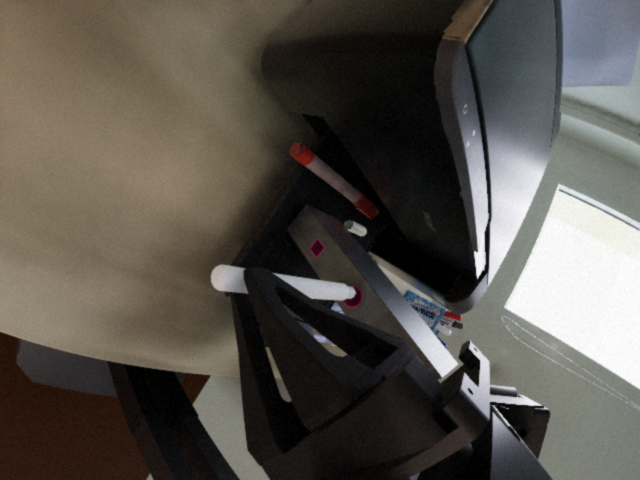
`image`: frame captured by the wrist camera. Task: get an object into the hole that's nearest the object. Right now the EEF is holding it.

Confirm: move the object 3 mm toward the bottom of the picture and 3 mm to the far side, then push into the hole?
Yes. It's already straight, so go ahead.
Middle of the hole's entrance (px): (352, 296)
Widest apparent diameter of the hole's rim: 20 px
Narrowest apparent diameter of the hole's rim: 17 px
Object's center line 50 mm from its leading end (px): (312, 288)
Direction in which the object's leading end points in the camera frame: [0.61, 0.19, 0.77]
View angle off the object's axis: 31°
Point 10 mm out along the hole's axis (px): (345, 296)
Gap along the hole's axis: 1 mm
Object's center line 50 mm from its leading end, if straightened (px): (311, 288)
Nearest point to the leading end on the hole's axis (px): (351, 296)
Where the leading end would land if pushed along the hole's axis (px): (355, 293)
